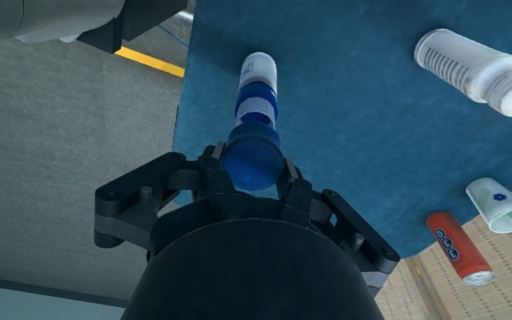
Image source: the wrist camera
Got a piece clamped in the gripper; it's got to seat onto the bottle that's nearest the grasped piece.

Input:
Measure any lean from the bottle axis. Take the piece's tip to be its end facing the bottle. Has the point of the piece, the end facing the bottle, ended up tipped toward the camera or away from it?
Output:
Away from it
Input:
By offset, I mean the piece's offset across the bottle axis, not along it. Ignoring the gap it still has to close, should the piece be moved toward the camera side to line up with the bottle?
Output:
No
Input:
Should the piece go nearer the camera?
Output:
No
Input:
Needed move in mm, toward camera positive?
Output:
-3.1 mm
